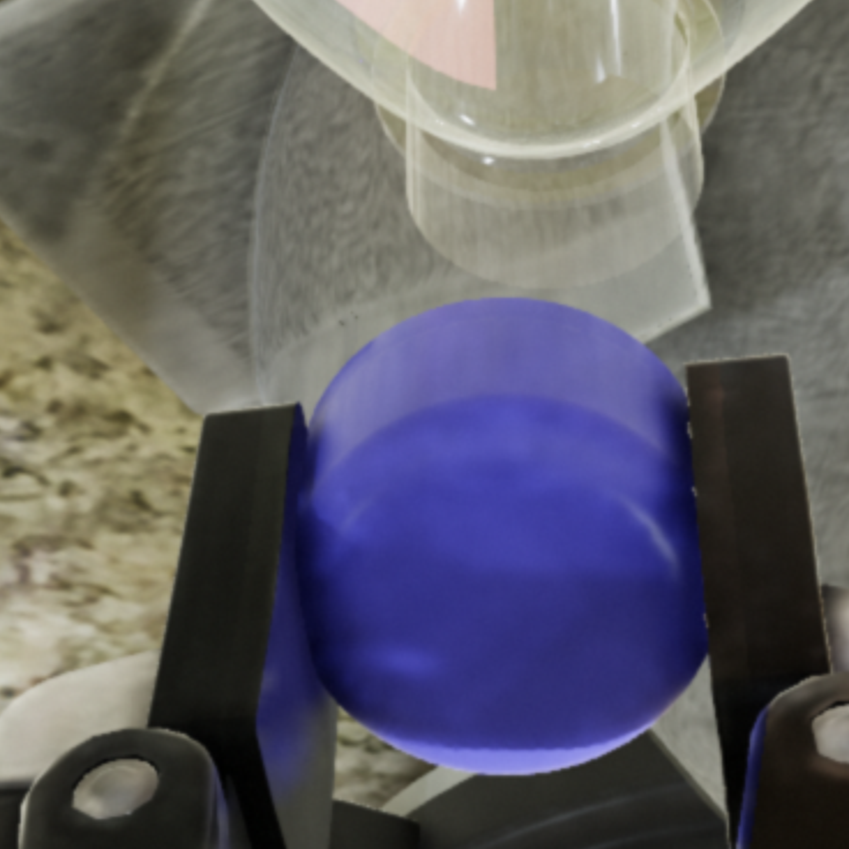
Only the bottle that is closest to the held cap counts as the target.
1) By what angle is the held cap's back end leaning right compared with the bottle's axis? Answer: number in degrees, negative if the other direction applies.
0
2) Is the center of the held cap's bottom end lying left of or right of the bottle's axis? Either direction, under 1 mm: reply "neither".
left
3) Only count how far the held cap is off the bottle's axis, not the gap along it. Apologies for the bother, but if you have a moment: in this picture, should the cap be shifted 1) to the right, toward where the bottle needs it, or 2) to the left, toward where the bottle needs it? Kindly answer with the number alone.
1
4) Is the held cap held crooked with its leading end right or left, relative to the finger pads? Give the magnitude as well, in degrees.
2° left
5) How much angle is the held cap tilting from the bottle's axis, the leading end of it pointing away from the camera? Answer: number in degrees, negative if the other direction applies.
21
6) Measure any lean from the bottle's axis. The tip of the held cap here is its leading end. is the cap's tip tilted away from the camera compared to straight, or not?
yes
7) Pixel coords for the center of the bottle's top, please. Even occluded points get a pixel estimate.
[553, 184]
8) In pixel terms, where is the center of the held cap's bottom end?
[502, 481]
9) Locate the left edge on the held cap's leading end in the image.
[300, 489]
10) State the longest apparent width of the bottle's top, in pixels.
300
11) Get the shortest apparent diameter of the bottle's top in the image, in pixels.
220
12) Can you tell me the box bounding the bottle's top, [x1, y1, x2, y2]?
[404, 68, 704, 290]
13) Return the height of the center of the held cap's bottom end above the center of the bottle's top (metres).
0.0337
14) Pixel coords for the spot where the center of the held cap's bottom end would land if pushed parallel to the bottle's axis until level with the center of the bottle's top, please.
[495, 184]
